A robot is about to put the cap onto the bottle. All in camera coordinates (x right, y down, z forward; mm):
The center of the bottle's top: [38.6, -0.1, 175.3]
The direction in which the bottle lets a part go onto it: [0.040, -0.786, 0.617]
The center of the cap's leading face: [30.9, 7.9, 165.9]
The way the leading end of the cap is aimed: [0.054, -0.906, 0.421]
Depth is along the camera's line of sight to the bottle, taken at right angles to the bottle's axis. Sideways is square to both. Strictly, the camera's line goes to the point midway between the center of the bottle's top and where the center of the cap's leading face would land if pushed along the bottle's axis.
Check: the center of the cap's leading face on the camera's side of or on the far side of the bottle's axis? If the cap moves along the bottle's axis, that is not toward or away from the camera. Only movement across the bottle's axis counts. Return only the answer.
camera's side

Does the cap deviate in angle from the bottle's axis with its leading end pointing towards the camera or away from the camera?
towards

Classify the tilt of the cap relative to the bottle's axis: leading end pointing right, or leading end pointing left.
right

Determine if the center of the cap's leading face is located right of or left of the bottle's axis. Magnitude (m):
left, 0.0065 m
